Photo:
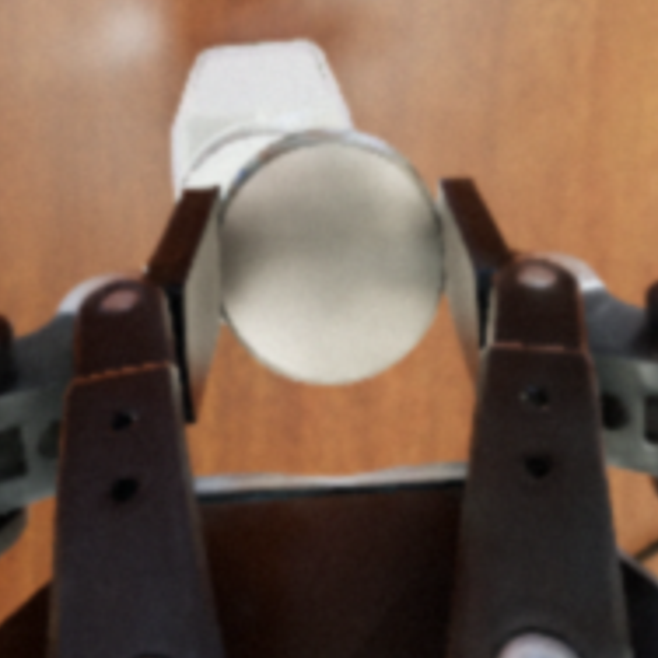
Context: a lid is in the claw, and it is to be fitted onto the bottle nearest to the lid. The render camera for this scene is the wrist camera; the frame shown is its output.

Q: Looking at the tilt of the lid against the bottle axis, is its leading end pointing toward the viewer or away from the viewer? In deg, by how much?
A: 13° away

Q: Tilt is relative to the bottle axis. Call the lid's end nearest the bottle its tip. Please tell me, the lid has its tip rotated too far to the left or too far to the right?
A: Too far to the right.

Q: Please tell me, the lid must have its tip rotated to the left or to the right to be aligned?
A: To the left.
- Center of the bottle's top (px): (269, 238)
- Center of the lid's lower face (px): (328, 244)
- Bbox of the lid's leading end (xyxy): [213, 127, 443, 366]
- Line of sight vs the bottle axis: 24°
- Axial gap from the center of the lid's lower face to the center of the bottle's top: 7 mm
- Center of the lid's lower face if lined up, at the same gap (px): (269, 253)
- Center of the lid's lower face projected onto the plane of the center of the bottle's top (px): (325, 230)
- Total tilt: 13°
